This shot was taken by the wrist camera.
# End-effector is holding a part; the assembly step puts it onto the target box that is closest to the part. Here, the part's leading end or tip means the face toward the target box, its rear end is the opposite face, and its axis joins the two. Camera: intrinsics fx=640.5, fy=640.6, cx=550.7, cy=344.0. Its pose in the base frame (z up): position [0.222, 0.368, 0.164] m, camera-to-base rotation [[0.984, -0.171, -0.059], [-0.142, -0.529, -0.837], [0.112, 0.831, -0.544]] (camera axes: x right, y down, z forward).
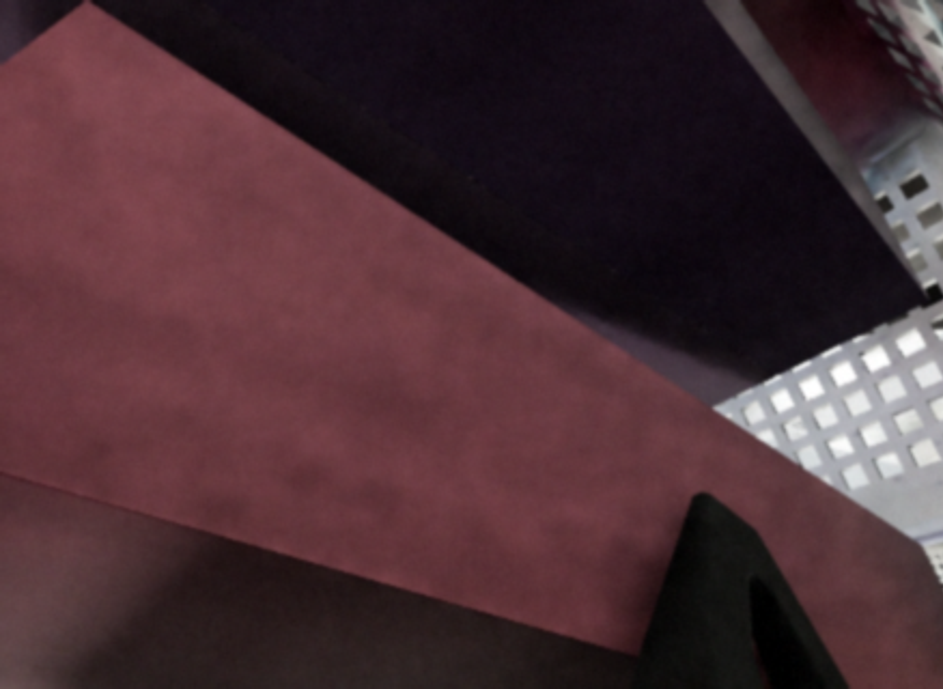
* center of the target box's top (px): (497, 296)
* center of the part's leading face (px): (598, 455)
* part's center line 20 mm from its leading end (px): (611, 539)
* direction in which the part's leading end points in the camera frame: [-0.07, -0.71, 0.70]
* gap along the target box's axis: 47.8 mm
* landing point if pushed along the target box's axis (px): (570, 285)
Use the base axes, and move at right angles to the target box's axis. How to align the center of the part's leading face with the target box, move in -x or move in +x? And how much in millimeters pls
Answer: 19.4 mm -x
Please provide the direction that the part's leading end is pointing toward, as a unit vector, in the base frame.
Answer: [0.01, -0.20, -0.98]
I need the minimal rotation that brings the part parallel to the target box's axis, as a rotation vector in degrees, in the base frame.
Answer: [12, 0, 0]
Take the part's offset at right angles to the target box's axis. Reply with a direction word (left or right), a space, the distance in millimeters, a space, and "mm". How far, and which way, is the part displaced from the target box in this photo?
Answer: right 19.4 mm
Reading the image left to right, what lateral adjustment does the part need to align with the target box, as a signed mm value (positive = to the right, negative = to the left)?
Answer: -19.4 mm
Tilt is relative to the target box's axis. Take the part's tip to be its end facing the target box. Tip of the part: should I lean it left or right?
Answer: Left.
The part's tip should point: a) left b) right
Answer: a
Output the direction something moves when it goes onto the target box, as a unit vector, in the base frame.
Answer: [0.00, 0.00, -1.00]
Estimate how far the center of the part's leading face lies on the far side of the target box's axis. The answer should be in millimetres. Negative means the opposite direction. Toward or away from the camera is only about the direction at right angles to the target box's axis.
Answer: -0.9
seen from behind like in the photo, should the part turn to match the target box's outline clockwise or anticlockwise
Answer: clockwise
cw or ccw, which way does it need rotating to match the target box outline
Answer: cw
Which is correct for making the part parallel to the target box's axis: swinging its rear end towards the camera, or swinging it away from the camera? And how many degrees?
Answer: 11.6 deg away
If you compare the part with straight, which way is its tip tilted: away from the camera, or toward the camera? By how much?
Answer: Away from the camera, 11.6 degrees
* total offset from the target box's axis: 19.4 mm
